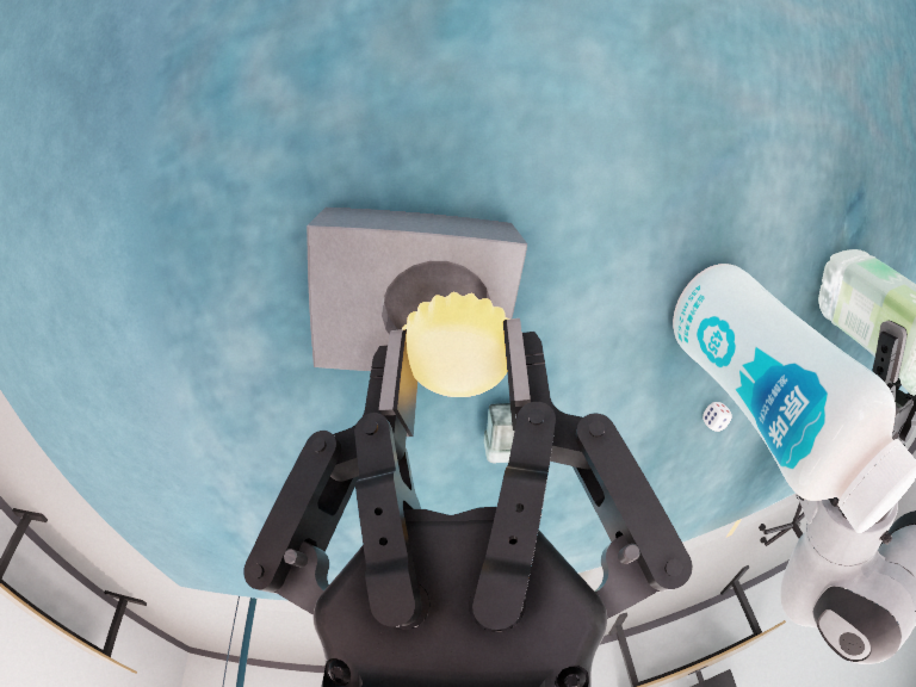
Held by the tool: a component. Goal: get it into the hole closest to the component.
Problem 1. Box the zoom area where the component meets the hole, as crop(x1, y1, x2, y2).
crop(340, 200, 610, 470)
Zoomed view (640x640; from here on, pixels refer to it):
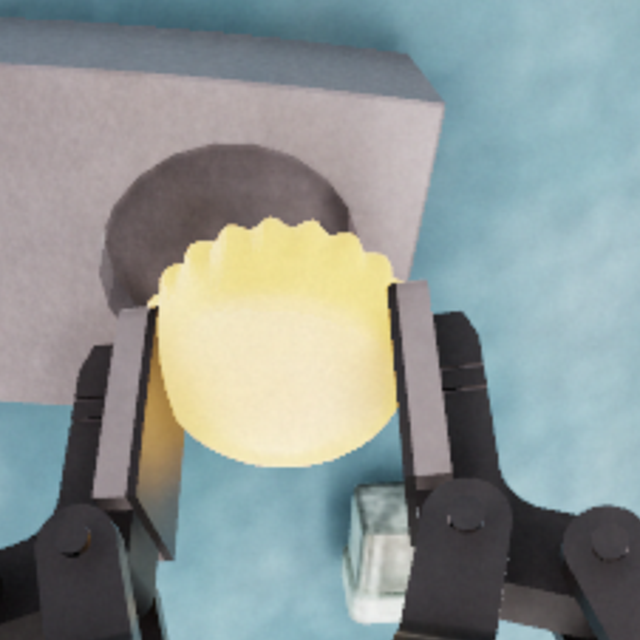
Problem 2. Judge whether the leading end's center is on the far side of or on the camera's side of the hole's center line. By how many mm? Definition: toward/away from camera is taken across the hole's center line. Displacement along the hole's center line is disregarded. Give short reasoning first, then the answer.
Leading end at (283, 321), hole at (230, 266)
Gap along the axis ≈ 15.5 mm
Pushed straight in, it lands at (276, 279)
Its miss has a component of 18.3 px away from the camera
Scale that way ≈ 4.7 px/mm
Offset = 18.3 / 4.7 = 3.9 mm
=> far side, 3.9 mm
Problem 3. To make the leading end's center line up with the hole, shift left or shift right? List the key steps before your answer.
Leading end at (283, 321), hole at (230, 266)
Gap along the axis ≈ 15.5 mm
Pushed straight in, it lands at (276, 279)
Its miss has a component of 45.0 px right
Scale that way ≈ 5.34 px/mm
Offset = 45.0 / 5.34 = 8.4 mm
=> left
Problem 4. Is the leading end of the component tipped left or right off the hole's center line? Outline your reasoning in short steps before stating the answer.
Leading end at (283, 321)
20 mm back along its center line: (279, 400)
If it were straight, that would be at (293, 387)
The difference has a component of 15.4 px left
At about 6.35 px/mm, that's 15.4 / 6.35 = 2.4 mm
Its back end leans asin(2.4 / 20) = 7° that way, so its leading end points right
=> right
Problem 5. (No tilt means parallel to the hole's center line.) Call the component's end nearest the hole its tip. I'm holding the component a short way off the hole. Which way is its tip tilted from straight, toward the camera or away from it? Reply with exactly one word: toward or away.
toward
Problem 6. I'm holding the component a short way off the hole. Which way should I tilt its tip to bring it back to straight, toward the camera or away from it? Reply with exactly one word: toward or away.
away
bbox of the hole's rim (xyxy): [99, 143, 359, 375]
